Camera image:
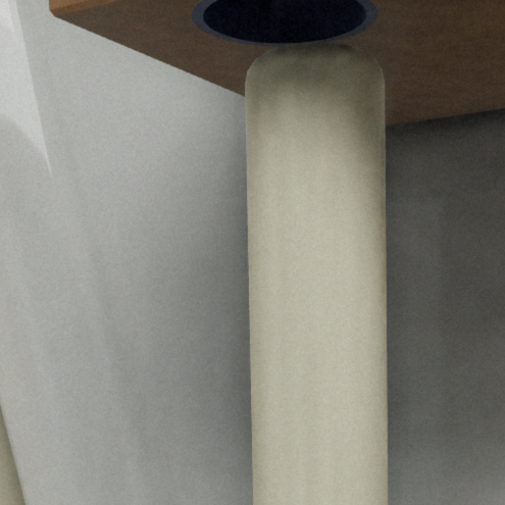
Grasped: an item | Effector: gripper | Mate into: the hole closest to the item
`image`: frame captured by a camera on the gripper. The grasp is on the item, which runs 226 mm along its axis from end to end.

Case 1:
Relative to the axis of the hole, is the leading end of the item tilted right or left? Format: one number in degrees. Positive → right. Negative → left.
0
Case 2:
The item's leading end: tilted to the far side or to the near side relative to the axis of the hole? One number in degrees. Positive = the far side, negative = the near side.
0
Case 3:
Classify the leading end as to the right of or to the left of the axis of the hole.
right
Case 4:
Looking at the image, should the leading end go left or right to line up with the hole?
left
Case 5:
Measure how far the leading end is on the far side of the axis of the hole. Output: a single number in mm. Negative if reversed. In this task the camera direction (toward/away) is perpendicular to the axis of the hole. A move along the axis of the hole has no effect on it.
3
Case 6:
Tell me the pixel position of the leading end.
(314, 56)
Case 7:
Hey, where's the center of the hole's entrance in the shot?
(284, 17)
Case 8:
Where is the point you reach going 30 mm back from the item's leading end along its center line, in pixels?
(318, 352)
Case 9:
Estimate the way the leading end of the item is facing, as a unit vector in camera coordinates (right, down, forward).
[-0.01, -1.00, -0.09]
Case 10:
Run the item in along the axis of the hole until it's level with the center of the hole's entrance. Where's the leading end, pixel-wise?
(313, 28)
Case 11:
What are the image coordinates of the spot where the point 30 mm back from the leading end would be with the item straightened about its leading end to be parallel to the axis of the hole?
(320, 352)
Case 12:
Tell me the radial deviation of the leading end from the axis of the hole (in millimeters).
4 mm
